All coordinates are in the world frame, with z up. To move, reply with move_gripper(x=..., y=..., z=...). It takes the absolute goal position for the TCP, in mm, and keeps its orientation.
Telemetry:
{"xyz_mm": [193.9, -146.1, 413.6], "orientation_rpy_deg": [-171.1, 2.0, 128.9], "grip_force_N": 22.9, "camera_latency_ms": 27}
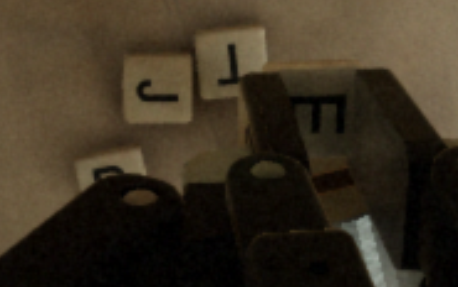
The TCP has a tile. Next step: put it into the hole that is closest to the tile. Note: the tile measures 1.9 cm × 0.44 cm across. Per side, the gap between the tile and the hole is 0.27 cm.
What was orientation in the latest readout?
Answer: [-171.1, 2.0, 128.9]
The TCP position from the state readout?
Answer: [193.9, -146.1, 413.6]
